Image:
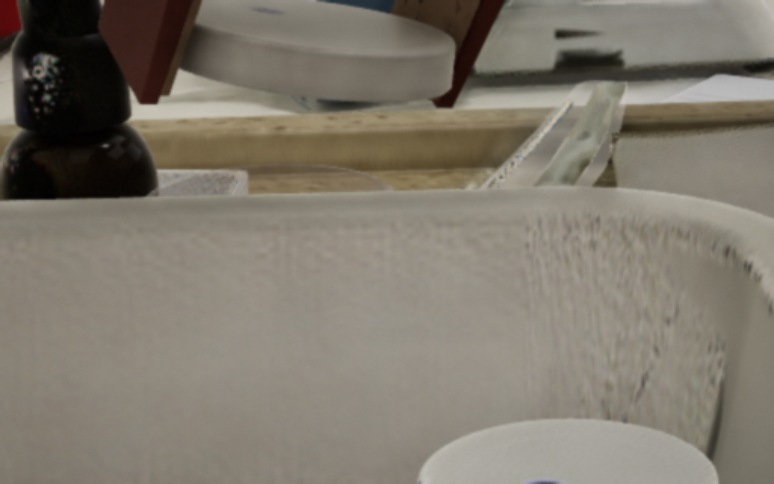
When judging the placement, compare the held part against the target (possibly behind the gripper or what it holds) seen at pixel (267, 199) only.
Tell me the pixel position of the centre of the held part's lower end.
[305, 69]

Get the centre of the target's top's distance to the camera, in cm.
49.9 cm

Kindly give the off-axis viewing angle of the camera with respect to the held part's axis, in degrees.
80°

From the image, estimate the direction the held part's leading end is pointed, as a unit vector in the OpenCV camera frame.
[-0.13, 0.96, 0.24]

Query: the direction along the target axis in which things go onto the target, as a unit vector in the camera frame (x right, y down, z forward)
[0.03, 0.95, 0.31]

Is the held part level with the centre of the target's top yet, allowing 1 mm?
No

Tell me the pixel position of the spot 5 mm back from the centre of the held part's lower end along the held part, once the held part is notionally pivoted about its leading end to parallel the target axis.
[304, 42]

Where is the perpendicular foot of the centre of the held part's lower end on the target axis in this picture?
[260, 49]

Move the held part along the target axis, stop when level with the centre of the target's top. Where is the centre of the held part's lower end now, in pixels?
[312, 223]

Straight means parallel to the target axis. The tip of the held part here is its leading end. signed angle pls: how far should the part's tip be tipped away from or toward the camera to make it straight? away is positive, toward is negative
+3°

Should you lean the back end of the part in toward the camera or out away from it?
toward

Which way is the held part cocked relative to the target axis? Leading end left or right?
Left

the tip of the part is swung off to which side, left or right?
left

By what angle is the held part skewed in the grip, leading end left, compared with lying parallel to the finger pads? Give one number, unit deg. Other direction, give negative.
0

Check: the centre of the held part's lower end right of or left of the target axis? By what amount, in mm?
Right, 8.3 mm

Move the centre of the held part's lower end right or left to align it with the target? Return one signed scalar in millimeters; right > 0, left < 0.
-8.3

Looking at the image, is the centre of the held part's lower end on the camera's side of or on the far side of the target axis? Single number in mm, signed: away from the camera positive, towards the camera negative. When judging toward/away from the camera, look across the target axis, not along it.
-16.6
